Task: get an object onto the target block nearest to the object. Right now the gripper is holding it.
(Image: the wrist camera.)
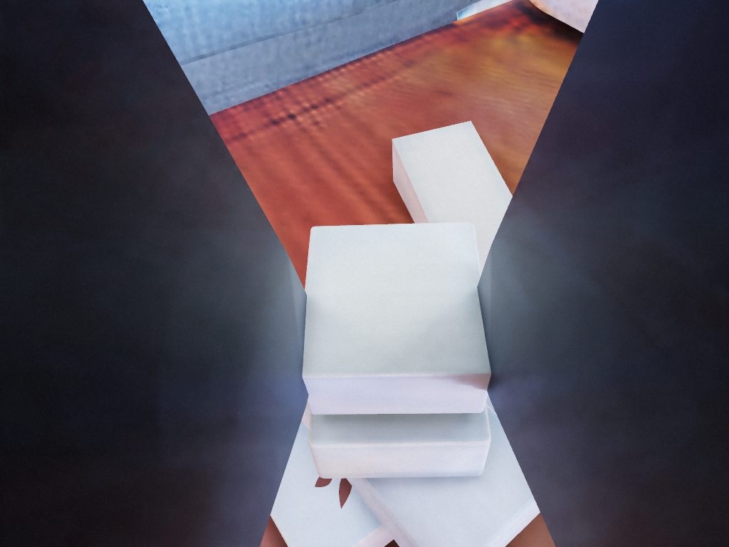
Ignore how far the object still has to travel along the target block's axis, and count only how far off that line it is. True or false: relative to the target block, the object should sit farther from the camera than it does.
False
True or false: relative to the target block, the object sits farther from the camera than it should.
True
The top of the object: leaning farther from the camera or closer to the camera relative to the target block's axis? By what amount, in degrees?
4 degrees closer
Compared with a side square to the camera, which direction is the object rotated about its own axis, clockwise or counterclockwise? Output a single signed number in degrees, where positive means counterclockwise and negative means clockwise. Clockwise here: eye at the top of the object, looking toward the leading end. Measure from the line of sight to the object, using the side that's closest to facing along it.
-1
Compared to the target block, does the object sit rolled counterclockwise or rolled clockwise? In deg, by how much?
1 degree clockwise
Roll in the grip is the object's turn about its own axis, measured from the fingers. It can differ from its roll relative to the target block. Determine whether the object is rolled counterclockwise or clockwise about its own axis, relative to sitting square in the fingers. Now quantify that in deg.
2 degrees clockwise
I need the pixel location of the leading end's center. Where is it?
(394, 337)
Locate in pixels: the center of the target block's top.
(396, 366)
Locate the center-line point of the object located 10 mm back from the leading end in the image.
(393, 307)
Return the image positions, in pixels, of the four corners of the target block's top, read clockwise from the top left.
(316, 303), (471, 297), (494, 443), (306, 448)
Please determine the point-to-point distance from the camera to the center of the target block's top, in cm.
10.4 cm
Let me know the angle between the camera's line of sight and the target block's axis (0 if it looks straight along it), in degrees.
31
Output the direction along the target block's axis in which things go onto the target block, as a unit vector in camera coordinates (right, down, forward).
[0.06, 0.65, 0.76]
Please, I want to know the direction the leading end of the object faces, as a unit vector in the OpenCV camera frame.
[0.06, 0.59, 0.80]
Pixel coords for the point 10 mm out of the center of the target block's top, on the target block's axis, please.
(395, 334)
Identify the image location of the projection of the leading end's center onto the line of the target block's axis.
(395, 355)
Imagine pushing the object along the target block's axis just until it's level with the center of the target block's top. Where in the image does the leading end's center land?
(395, 347)
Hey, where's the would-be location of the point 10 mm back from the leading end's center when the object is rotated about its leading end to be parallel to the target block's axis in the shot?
(393, 303)
